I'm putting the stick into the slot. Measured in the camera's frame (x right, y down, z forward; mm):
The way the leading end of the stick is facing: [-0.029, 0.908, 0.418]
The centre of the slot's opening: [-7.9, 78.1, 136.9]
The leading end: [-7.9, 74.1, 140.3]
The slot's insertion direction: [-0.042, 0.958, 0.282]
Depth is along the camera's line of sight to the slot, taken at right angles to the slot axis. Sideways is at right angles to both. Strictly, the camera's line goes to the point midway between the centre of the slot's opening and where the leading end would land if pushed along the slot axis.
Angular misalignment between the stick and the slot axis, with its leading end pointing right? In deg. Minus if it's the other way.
1
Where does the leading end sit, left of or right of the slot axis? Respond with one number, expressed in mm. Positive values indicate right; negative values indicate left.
0
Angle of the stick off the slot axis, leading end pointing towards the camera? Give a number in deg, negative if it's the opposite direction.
-8
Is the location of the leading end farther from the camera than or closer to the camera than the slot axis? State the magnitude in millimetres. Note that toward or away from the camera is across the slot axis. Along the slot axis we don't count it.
4 mm farther
